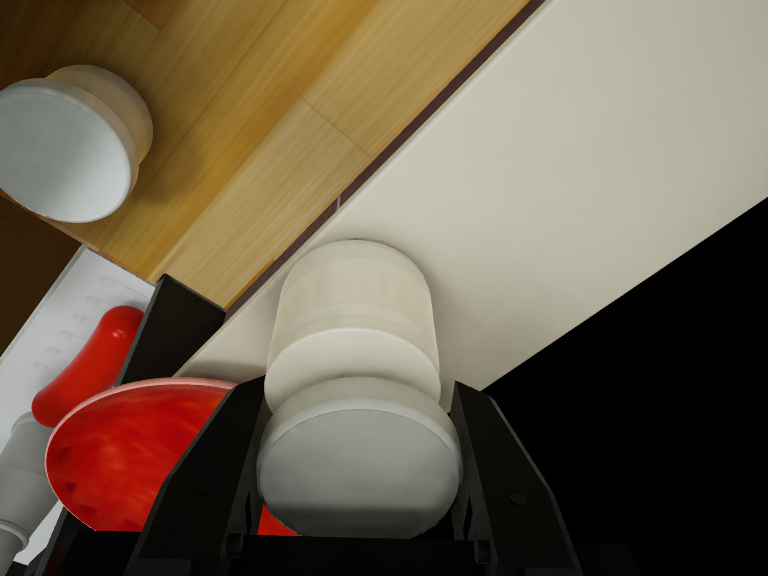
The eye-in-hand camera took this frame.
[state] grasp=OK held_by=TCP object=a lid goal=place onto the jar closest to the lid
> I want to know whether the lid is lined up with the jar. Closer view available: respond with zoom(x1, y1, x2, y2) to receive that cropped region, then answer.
zoom(170, 236, 510, 576)
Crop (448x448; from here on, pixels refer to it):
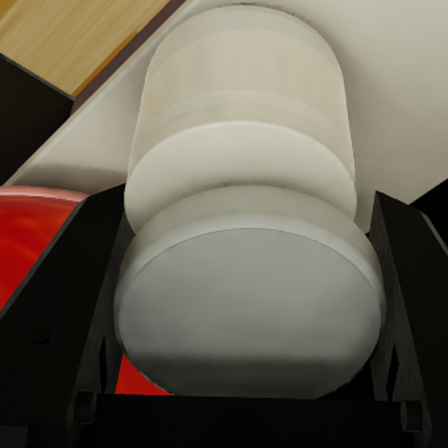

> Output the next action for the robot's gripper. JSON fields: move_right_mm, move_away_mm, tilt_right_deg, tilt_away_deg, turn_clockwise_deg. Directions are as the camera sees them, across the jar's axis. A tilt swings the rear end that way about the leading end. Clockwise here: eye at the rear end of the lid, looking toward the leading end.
{"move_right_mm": -2.1, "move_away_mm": -12.7, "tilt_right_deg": 0, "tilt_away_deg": 8, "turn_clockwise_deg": 0}
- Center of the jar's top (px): (241,210)
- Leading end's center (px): (251,287)
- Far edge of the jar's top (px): (239,283)
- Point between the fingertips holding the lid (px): (252,237)
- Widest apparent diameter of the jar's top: 232 px
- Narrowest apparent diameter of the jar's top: 157 px
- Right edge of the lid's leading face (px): (380,289)
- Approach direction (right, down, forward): [-0.02, -0.60, 0.80]
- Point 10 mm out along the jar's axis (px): (239,258)
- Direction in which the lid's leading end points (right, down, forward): [-0.02, -0.49, 0.87]
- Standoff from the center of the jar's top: 6.0 mm
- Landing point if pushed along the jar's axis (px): (251,259)
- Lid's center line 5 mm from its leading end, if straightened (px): (250,312)
